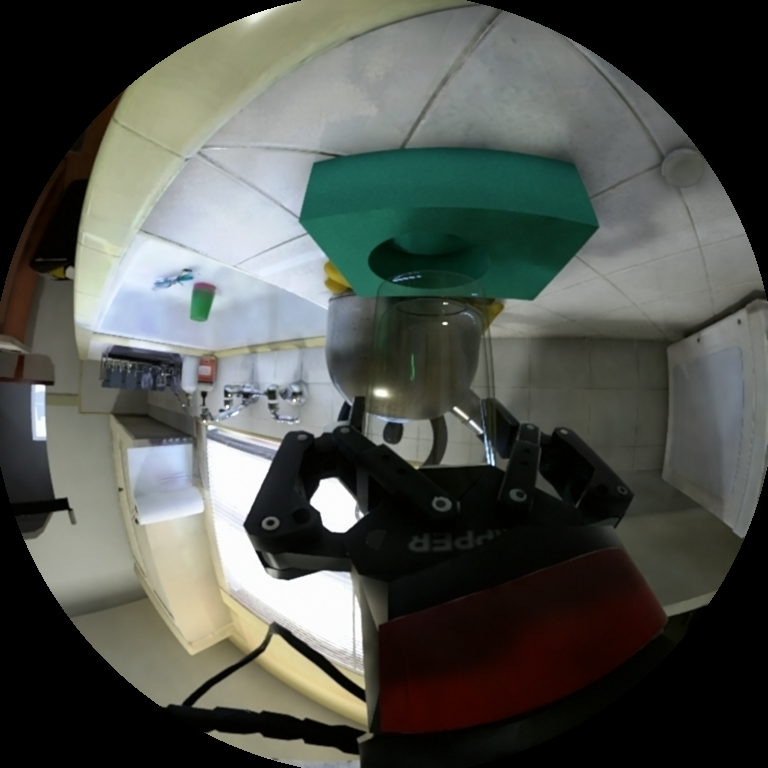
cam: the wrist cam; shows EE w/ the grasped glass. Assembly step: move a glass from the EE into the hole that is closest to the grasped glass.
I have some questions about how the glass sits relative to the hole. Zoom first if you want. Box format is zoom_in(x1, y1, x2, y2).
zoom_in(230, 180, 600, 550)
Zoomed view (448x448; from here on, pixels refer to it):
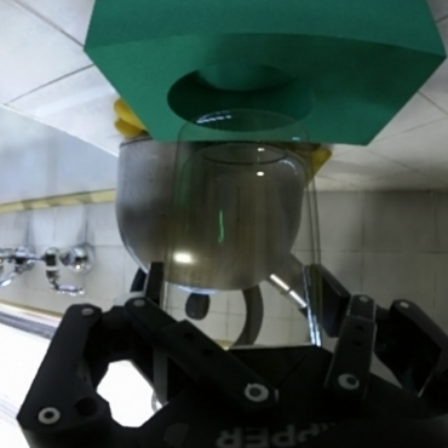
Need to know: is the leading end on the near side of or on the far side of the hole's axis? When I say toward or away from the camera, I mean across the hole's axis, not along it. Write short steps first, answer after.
Leading end at (243, 130), hole at (241, 103)
Gap along the axis ≈ 11.1 mm
Pushed straight in, it lands at (242, 110)
Its miss has a component of 6.5 px to the far side
Scale that way ≈ 0.91 px/mm
Offset = 6.5 / 0.91 = 7.1 mm
So: far side
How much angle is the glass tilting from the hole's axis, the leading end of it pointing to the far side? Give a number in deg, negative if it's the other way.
-4
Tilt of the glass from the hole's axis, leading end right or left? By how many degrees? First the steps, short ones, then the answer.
Leading end at (243, 130)
50 mm back along its center line: (243, 231)
If it were straight, that would be at (241, 231)
The difference has a component of 1.4 px right
At about 2.12 px/mm, that's 1.4 / 2.12 = 0.7 mm
Its back end leans asin(0.7 / 50) = 1° that way, so its leading end points left
So: left, 1°
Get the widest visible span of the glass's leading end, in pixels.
123 px
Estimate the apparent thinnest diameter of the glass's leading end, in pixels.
40 px
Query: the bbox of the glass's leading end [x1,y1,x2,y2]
[181, 106, 304, 146]
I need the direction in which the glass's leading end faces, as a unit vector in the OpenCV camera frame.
[0.02, -1.00, -0.03]
